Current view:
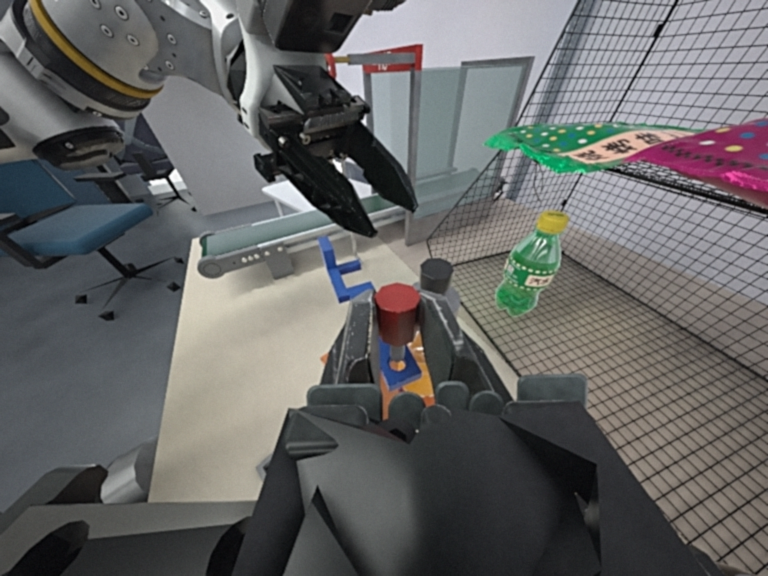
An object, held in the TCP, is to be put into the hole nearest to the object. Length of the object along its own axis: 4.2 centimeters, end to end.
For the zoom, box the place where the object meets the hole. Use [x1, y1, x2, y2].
[360, 300, 460, 400]
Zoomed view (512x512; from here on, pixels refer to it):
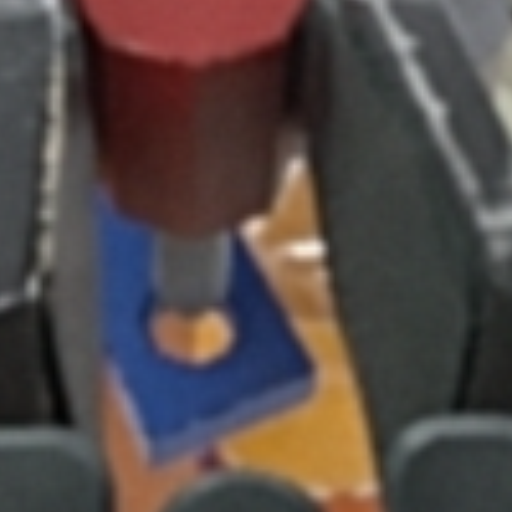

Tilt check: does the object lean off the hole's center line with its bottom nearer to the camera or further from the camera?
Nearer

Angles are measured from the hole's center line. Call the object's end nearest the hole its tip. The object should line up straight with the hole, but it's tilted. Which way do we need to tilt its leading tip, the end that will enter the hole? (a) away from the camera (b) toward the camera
a

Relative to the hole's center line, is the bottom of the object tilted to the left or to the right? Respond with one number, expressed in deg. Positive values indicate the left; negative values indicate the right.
-0.1

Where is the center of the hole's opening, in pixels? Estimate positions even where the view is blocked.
(192, 316)

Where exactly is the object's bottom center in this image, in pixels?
(190, 304)

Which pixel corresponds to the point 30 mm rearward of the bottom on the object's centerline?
(191, 90)

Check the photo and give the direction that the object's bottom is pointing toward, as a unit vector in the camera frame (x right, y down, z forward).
[0.03, 0.78, 0.62]

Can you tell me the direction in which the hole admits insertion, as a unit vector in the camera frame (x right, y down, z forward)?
[0.03, 0.73, 0.68]

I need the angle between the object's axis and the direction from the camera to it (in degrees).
34.3 degrees

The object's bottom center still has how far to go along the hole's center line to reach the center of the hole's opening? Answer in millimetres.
2 mm

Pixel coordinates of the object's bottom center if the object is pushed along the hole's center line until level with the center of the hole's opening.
(190, 317)

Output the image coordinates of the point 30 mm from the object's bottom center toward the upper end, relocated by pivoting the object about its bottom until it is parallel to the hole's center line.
(192, 111)
